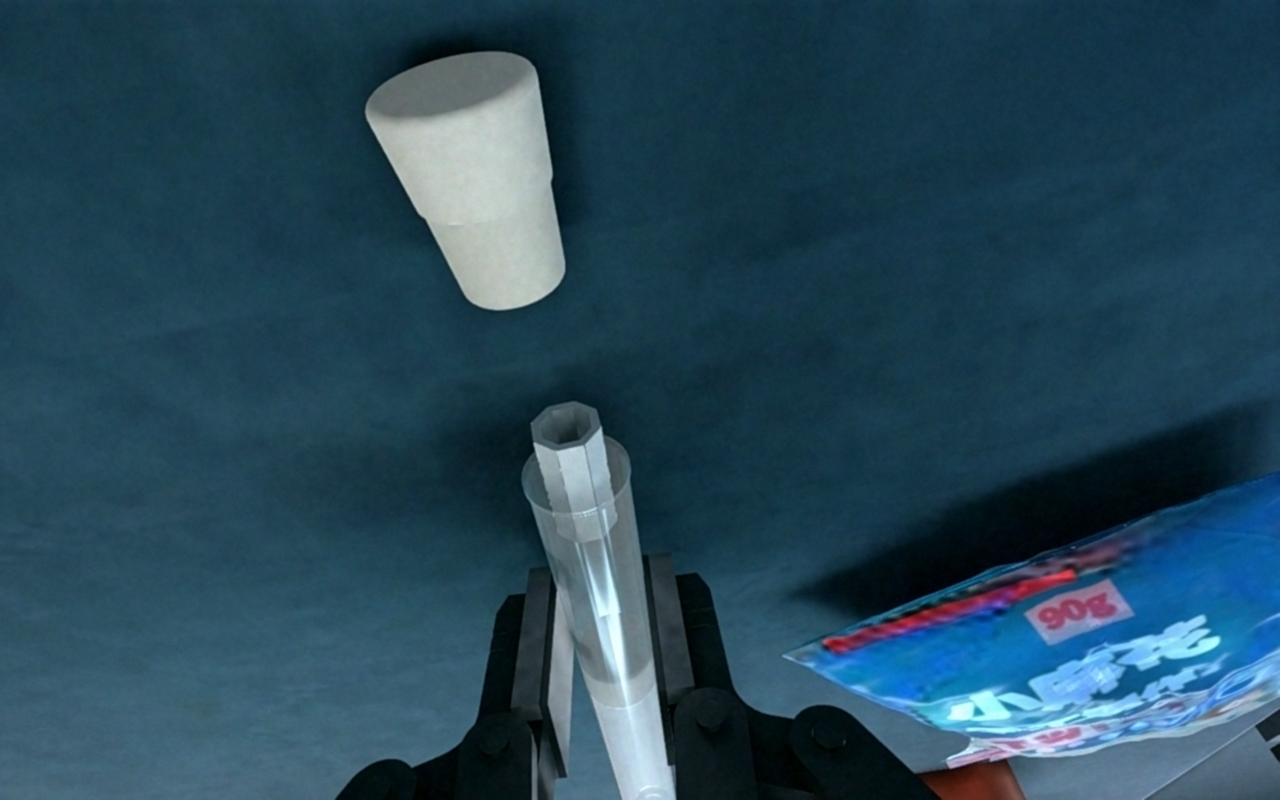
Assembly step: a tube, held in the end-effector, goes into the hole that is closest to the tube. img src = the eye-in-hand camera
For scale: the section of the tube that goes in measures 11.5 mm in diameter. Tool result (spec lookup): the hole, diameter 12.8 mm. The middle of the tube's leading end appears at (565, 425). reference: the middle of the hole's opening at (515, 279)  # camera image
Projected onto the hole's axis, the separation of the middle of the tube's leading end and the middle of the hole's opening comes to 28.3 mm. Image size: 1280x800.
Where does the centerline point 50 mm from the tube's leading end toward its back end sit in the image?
(603, 592)

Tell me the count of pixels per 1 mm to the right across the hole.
7.1

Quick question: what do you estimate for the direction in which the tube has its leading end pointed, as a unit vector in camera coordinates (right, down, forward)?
[-0.09, -0.75, -0.65]

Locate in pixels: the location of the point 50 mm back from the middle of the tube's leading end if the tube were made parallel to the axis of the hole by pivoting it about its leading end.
(615, 574)

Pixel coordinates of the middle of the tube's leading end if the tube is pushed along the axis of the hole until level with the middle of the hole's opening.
(519, 289)

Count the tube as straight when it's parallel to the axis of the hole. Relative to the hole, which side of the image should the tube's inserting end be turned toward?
Left

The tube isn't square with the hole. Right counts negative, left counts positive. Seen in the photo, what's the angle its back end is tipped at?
4°

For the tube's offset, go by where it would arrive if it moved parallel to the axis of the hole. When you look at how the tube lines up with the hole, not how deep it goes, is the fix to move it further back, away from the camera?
Yes

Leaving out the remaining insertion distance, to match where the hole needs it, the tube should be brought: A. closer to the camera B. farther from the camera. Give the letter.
B

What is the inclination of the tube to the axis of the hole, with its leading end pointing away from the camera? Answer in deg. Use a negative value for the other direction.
+4

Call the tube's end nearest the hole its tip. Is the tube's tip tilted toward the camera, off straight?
No.
